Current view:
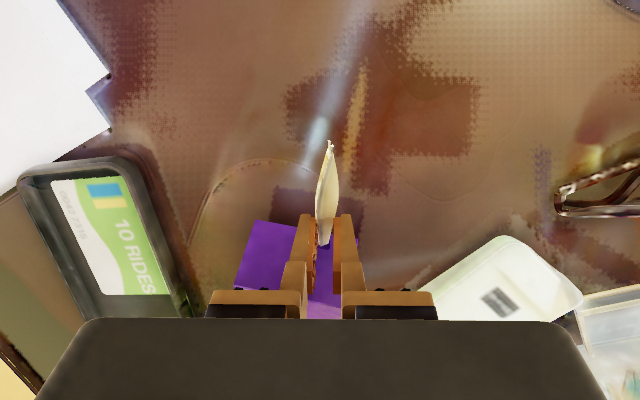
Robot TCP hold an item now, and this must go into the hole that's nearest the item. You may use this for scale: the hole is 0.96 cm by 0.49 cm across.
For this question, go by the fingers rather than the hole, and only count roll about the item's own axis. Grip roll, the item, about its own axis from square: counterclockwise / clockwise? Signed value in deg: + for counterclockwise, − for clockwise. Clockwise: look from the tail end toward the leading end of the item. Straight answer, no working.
26
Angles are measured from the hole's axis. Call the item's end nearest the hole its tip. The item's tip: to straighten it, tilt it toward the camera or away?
Away, by 2°.
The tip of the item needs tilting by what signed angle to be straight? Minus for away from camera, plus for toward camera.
-2°
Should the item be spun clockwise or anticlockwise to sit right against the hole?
clockwise
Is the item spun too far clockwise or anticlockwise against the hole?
anticlockwise
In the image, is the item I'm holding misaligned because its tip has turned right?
No
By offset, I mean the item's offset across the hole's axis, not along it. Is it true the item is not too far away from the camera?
Yes
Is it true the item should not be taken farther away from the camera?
No
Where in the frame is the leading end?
(323,243)
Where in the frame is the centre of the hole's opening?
(321,244)
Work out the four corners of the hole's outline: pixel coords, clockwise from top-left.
(312,238), (331,241), (329,250), (310,246)
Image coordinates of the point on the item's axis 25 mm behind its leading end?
(325,214)
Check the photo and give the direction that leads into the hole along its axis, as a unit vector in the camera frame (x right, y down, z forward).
[0.00, 0.55, 0.84]
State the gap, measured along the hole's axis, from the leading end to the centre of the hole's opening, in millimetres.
16 mm
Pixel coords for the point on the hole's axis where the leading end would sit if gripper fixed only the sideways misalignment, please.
(321,227)
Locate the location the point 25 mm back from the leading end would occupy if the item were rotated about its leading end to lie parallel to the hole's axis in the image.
(324,215)
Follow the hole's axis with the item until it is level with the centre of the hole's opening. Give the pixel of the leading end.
(323,259)
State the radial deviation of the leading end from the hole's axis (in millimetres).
9 mm
